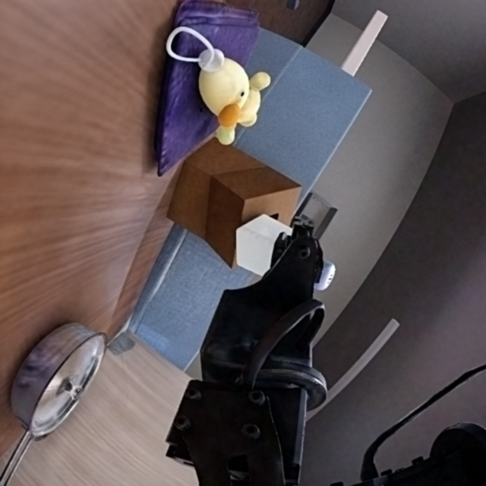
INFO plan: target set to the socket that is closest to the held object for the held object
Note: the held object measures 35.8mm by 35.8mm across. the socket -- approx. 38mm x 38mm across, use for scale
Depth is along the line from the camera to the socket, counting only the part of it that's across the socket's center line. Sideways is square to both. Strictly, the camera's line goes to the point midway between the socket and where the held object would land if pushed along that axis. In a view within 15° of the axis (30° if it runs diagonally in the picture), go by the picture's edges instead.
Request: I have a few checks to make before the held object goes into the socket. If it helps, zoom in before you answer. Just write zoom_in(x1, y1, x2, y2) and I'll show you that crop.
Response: zoom_in(150, 180, 380, 410)
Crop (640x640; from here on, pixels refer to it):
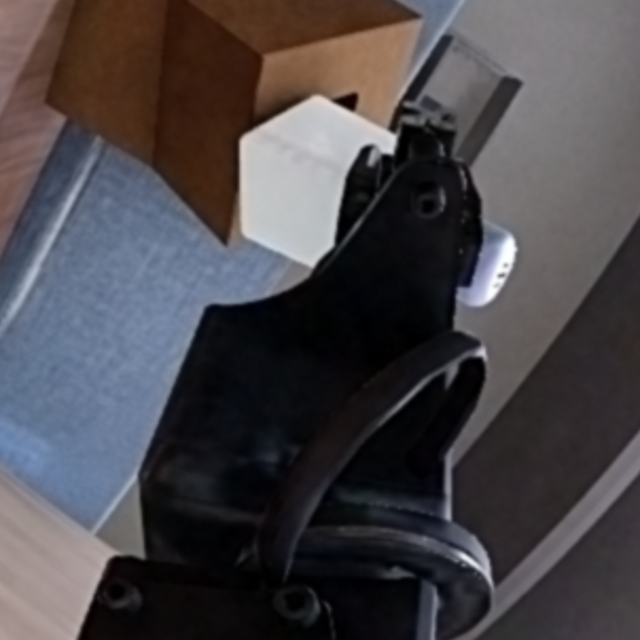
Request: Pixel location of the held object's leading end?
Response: (277, 162)
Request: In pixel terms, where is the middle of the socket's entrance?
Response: (306, 151)
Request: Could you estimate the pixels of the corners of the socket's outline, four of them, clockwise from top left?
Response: (272, 118), (360, 90), (334, 178), (252, 212)
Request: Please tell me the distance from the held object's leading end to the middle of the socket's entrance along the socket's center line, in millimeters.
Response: 6.2 mm
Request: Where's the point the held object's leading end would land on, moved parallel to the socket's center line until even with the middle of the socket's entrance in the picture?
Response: (264, 151)
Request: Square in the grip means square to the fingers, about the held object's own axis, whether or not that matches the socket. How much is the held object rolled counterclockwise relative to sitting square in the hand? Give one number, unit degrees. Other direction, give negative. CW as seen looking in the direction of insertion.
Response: 7
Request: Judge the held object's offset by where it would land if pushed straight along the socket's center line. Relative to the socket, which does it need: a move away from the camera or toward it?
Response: away
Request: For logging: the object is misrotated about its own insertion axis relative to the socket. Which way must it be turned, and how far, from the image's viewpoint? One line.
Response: clockwise 4 degrees
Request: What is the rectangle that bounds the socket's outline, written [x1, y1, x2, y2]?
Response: [252, 90, 360, 212]
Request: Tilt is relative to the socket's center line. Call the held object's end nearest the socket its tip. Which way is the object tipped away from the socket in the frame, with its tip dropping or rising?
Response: dropping
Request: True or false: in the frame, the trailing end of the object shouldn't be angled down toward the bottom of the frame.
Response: False
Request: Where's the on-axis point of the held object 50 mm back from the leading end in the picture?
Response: (418, 233)
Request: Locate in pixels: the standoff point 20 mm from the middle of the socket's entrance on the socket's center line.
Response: (348, 186)
